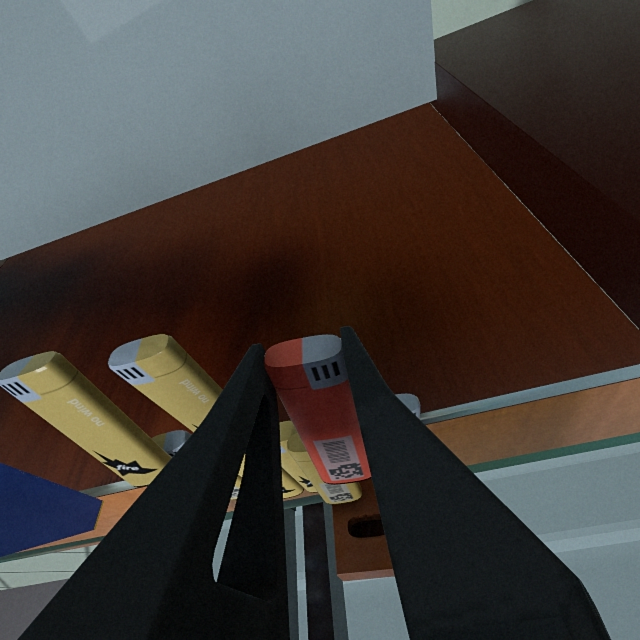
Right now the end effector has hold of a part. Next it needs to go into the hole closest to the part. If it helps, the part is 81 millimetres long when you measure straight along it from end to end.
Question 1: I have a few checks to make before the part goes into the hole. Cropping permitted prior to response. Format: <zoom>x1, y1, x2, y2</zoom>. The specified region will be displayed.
<zoom>200, 280, 500, 580</zoom>
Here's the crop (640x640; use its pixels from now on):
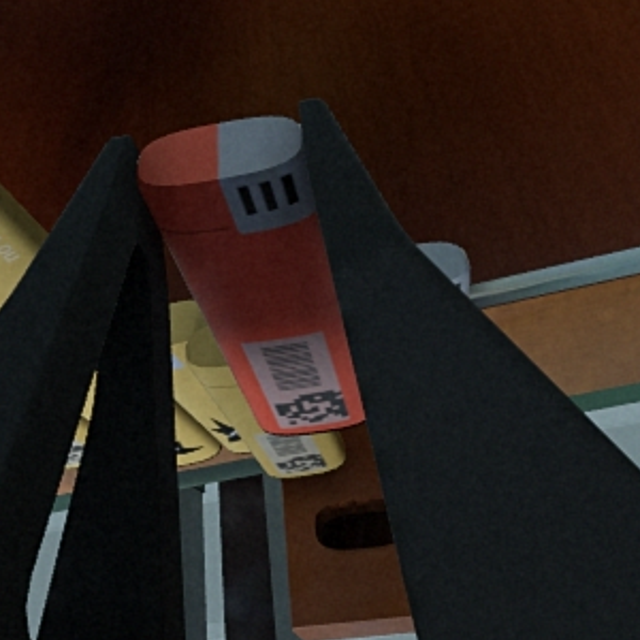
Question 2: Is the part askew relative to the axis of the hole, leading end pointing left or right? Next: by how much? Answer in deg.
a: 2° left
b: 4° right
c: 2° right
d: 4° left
c
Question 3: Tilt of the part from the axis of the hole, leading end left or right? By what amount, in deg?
right, 2°
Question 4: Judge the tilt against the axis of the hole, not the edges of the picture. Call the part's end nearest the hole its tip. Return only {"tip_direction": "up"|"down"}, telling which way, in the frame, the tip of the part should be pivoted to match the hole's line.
{"tip_direction": "up"}
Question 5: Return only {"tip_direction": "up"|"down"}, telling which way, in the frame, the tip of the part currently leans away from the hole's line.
{"tip_direction": "down"}
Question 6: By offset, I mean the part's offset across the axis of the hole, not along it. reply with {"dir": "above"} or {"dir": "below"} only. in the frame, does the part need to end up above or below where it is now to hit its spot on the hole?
{"dir": "below"}
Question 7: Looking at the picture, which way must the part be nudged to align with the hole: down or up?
Down
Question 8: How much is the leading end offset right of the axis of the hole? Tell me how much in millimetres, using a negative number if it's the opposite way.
-1
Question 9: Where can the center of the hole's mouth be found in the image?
(360, 523)
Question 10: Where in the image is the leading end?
(316, 407)
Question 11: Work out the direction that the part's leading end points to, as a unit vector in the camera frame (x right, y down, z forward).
[0.22, 0.72, 0.66]
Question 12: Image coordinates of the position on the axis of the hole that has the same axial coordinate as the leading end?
(322, 424)
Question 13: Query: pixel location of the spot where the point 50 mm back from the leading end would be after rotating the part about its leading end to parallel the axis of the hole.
(273, 296)
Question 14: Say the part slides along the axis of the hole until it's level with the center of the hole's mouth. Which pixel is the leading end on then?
(355, 510)
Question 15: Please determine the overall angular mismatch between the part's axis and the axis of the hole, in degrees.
5°
